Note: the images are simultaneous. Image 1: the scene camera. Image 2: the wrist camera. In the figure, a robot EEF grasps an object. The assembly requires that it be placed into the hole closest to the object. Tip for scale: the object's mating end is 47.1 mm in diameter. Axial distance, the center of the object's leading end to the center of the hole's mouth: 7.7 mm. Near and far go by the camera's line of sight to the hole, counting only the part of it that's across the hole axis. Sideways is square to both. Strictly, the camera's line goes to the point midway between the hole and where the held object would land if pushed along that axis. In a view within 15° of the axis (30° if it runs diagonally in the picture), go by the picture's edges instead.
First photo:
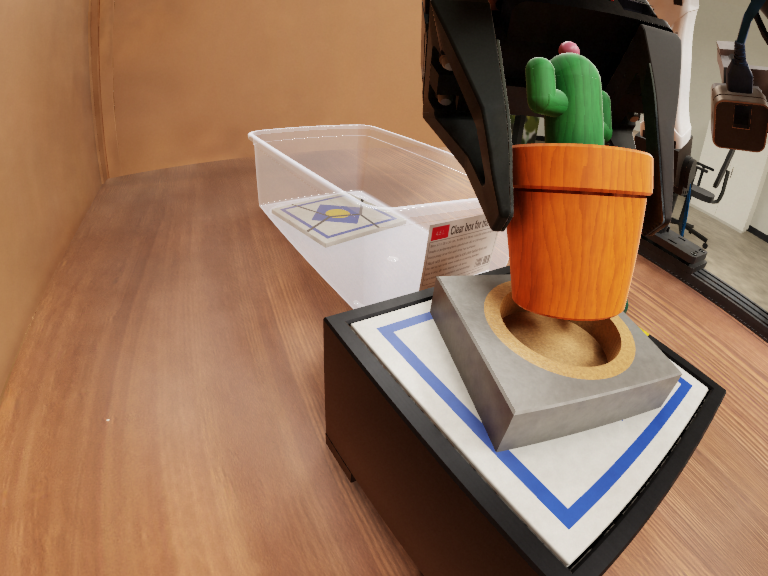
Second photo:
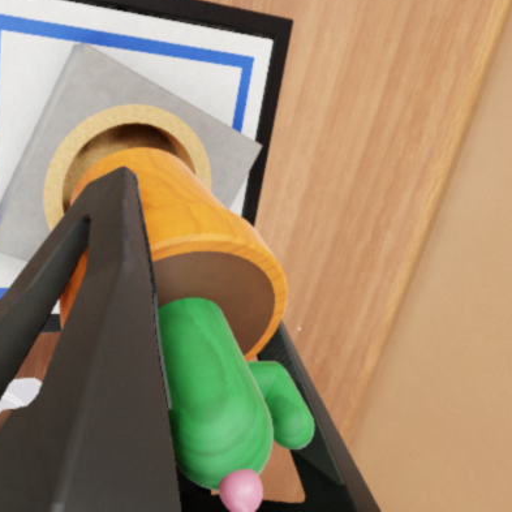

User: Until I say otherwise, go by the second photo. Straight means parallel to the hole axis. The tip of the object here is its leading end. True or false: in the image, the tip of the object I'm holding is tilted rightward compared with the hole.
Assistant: True
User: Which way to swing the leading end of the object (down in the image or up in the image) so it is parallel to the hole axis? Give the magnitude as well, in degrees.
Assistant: down, 17 deg
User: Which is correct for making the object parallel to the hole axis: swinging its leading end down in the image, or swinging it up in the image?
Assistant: down
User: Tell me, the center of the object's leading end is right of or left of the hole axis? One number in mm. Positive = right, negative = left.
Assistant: -1.9
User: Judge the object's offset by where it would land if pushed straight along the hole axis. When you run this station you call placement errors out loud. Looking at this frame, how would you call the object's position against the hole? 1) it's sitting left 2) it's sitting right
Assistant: 1
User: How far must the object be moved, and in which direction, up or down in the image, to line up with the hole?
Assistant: 1.2 mm up
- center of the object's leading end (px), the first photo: (568,302)
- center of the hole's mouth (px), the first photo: (562,321)
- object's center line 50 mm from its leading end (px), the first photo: (574,168)
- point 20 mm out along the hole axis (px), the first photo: (579,277)
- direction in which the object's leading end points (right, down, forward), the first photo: [0.03, 0.97, 0.26]
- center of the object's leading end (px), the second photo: (134,203)
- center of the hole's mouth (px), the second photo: (132,193)
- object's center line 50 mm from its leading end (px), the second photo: (174,311)
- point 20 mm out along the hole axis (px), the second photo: (152,209)
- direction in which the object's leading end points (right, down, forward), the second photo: [-0.23, -0.55, 0.80]
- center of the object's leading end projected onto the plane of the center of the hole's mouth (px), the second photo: (127,197)
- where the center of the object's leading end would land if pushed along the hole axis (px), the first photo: (562,318)
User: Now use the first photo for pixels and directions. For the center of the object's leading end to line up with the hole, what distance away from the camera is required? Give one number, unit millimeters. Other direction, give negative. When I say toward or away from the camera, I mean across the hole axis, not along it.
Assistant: -2.2
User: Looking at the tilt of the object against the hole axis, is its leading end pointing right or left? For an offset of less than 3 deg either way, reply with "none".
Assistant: right
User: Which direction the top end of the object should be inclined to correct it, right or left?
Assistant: It should be inclined to the right.
